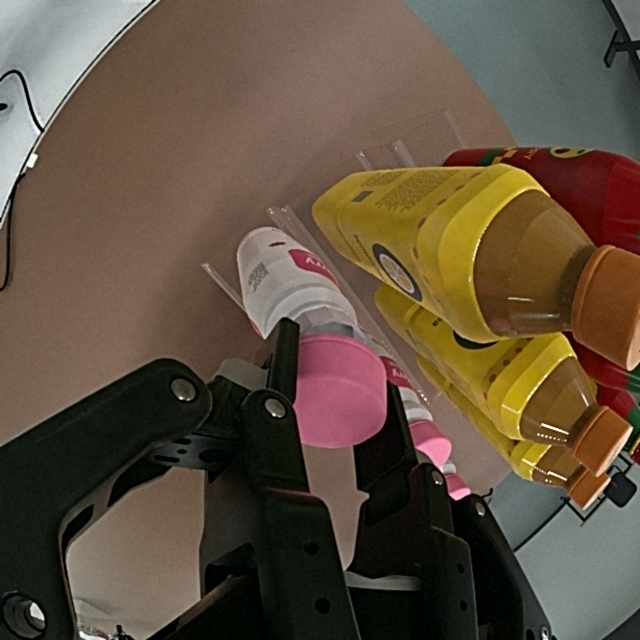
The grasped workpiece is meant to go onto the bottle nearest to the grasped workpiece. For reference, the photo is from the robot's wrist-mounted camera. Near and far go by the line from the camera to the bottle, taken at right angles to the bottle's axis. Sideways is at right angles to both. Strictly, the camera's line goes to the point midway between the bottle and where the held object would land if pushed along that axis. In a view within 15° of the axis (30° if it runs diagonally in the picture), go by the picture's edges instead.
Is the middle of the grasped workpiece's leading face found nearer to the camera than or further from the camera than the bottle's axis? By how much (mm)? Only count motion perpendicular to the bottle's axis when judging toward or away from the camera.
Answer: Nearer, 1.6 mm
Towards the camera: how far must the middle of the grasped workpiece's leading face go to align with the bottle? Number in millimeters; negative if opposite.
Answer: -1.6
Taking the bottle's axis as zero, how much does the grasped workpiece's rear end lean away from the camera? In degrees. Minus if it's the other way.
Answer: +2.6
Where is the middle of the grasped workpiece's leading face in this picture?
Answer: (329, 374)
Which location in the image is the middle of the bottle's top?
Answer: (328, 358)
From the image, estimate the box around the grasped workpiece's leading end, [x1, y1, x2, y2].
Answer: [275, 331, 385, 408]
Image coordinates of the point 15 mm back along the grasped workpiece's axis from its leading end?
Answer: (325, 408)
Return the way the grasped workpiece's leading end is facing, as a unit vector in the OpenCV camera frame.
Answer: [0.11, -0.60, 0.79]
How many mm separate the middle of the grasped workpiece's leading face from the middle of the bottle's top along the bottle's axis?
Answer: 11.4 mm
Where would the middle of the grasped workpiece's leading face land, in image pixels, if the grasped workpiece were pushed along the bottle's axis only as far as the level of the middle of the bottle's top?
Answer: (320, 359)
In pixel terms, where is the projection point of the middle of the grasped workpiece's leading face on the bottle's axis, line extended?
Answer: (338, 373)
